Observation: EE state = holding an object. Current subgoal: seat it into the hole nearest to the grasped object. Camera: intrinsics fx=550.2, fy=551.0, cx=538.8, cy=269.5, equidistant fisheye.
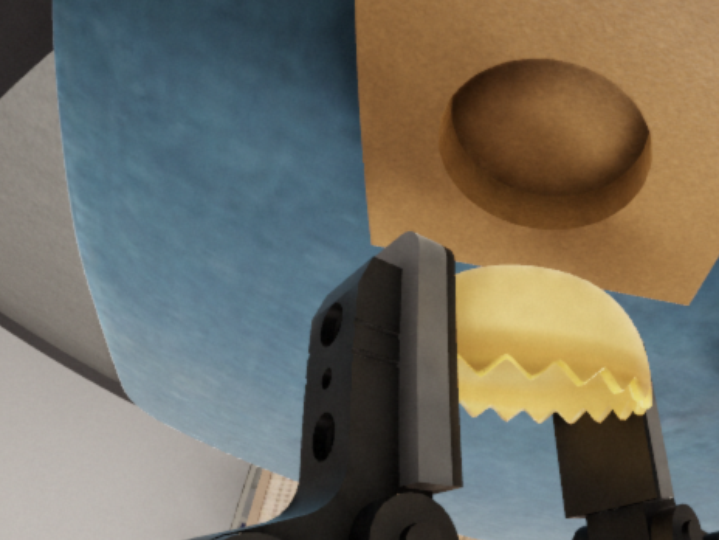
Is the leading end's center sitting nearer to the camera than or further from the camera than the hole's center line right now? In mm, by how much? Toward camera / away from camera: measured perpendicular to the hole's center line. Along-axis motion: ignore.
further, 2.9 mm
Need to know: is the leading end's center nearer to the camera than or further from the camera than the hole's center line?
further
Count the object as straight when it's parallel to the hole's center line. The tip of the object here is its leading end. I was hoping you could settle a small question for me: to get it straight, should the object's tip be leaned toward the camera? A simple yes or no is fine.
No
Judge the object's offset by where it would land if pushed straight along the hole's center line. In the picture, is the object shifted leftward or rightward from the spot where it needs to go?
It's shifted rightward.
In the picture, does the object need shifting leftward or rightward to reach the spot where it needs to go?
It needs shifting leftward.
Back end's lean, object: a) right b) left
a
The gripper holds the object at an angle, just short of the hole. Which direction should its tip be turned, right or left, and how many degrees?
Right, 5 degrees
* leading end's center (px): (525, 290)
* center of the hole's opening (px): (543, 154)
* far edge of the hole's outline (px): (531, 228)
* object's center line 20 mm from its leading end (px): (516, 396)
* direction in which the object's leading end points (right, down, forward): [0.07, -0.91, 0.40]
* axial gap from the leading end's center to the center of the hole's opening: 37.1 mm
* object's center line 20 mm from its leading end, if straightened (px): (509, 384)
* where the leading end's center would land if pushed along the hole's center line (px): (546, 164)
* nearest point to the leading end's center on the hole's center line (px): (521, 279)
